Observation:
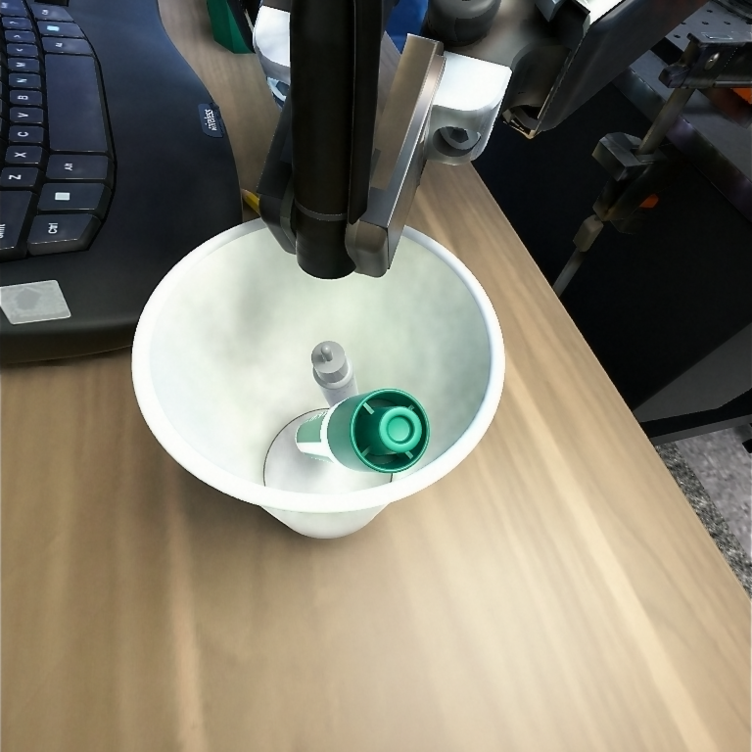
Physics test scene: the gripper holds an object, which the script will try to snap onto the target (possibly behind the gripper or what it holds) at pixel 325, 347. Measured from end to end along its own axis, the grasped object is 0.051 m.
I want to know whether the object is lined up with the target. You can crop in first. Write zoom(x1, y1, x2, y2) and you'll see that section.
zoom(220, 80, 530, 390)
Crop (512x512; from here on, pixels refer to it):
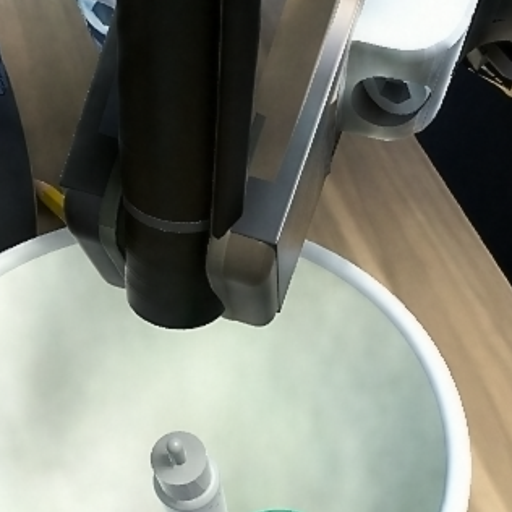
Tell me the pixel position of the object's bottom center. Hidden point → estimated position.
[178, 294]
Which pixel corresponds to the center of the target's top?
[174, 441]
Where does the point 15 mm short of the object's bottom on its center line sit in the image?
[180, 180]
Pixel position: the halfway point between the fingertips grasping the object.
[177, 280]
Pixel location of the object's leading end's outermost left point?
[126, 292]
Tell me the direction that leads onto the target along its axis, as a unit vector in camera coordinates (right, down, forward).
[-0.10, 0.52, 0.85]
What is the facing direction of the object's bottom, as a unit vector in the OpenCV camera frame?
[-0.11, 0.56, 0.82]
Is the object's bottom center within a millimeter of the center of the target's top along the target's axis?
no
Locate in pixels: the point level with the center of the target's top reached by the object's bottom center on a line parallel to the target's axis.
[177, 425]
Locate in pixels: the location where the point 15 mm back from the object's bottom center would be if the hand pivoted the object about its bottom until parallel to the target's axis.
[178, 184]
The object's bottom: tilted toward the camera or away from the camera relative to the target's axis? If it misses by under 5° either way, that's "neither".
neither
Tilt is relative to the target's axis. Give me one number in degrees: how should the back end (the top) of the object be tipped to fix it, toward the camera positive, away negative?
+2.8°
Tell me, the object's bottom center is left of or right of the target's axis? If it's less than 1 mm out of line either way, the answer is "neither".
neither
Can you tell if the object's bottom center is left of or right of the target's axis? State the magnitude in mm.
0 mm
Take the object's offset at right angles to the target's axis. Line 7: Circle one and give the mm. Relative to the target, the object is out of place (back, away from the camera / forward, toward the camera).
Back, away from the camera, 3 mm
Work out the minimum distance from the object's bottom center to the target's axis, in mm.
3 mm
